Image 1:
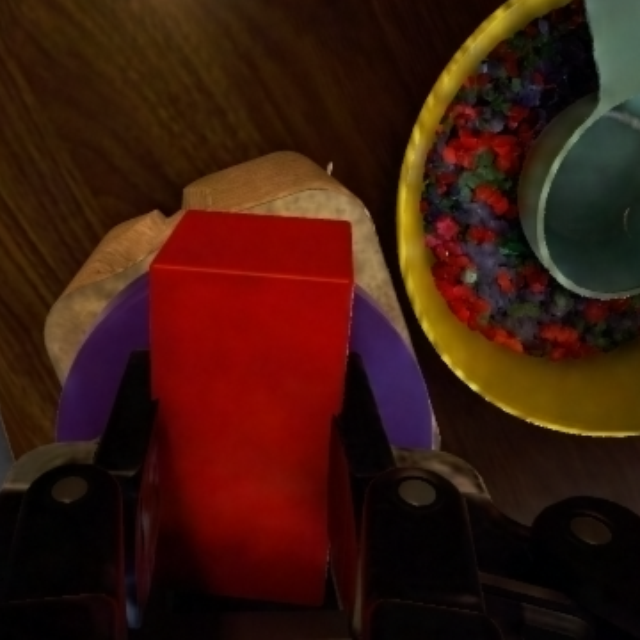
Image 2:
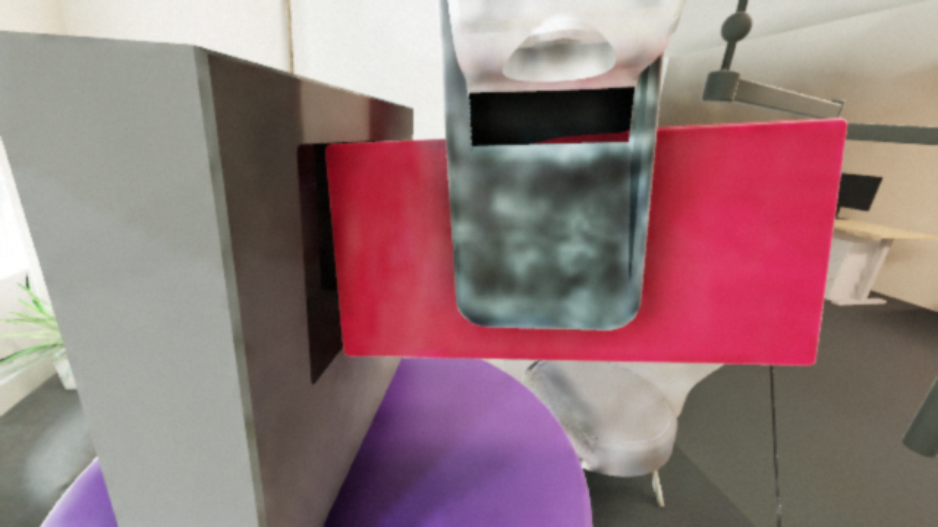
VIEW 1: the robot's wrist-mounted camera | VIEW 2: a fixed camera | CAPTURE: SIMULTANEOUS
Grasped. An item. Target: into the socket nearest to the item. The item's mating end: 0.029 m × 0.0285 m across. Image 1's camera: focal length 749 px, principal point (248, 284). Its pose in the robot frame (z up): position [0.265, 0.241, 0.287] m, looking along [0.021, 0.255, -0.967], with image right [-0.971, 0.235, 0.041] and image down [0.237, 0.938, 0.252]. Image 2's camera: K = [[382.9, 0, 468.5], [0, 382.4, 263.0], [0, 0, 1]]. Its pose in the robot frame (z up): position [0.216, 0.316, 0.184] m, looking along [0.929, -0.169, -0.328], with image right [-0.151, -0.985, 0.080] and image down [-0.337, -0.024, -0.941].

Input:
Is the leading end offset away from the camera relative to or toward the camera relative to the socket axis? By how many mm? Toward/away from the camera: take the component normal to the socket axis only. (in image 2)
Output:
Away, 2 mm
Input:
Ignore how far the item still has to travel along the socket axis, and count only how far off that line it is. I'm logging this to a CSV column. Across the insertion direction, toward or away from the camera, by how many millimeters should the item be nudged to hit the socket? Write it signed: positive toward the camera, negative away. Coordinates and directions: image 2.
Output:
2
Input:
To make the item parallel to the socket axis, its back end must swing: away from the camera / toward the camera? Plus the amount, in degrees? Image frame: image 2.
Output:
Away, 4°
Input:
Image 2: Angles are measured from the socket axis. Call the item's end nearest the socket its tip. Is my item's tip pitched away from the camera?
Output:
Yes.
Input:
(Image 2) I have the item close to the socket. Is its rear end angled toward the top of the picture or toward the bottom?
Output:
Top
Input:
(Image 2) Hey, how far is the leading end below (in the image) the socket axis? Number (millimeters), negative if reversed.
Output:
-1
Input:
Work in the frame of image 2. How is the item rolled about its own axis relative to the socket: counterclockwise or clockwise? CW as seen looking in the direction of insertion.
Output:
Clockwise
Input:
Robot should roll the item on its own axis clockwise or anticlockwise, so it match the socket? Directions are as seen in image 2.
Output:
anticlockwise
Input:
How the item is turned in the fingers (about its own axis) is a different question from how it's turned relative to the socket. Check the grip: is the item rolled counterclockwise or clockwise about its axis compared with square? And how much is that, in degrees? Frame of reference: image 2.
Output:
Clockwise, 6°
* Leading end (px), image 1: (246, 542)
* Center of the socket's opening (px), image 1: (257, 553)
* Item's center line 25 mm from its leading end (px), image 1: (252, 426)
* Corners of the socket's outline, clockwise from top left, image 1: (175, 508), (331, 506), (359, 609), (163, 613)
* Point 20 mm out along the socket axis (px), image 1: (258, 456)
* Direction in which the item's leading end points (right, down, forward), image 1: [-0.04, 0.93, 0.37]
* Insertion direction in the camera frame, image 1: [-0.01, 0.97, 0.25]
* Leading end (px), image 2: (373, 242)
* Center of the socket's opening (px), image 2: (354, 243)
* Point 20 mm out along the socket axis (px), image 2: (475, 256)
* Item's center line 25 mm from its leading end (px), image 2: (523, 240)
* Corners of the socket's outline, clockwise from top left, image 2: (296, 143), (384, 140), (383, 294), (311, 387)
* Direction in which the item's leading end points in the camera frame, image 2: [-0.99, 0.01, 0.13]
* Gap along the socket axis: 2 mm
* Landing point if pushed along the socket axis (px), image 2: (358, 241)
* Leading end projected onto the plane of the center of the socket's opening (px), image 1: (246, 553)
